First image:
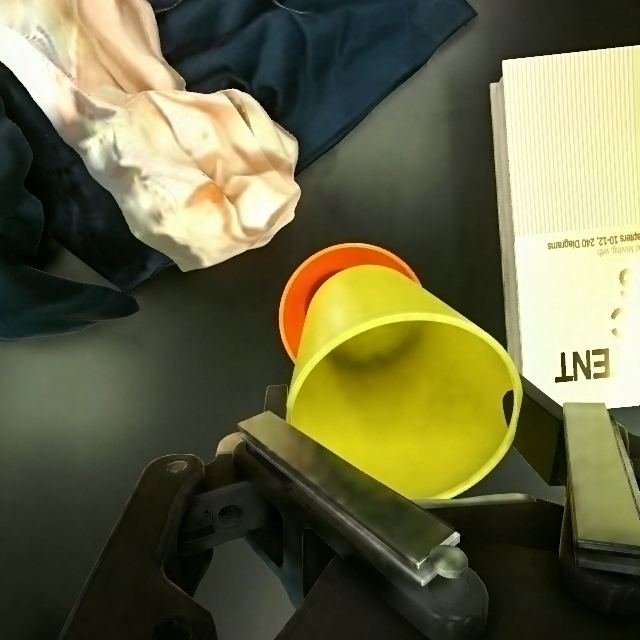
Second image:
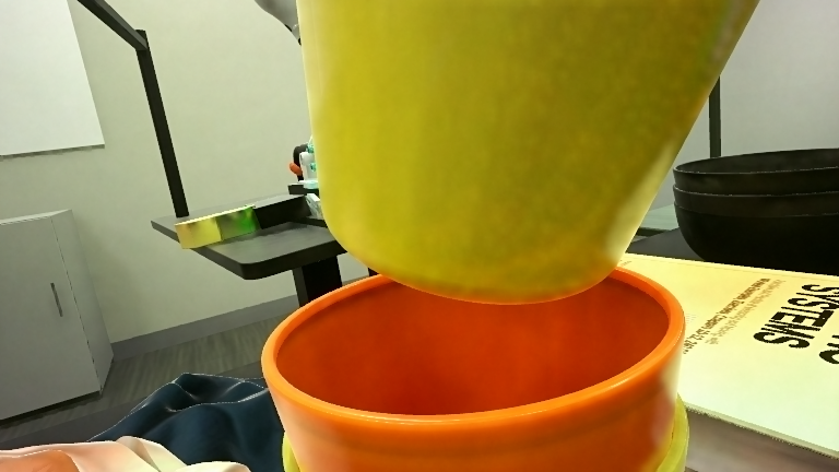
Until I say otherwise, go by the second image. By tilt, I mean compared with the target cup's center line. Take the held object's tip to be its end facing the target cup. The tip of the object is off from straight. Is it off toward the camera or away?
away

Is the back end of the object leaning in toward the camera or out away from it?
toward

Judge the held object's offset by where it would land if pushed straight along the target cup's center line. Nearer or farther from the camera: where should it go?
nearer

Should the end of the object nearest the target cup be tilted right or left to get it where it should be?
right

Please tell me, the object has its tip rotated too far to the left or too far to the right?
Too far to the left.

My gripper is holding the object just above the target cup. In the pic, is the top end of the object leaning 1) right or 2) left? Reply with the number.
1

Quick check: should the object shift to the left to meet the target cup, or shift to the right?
It should shift to the left.
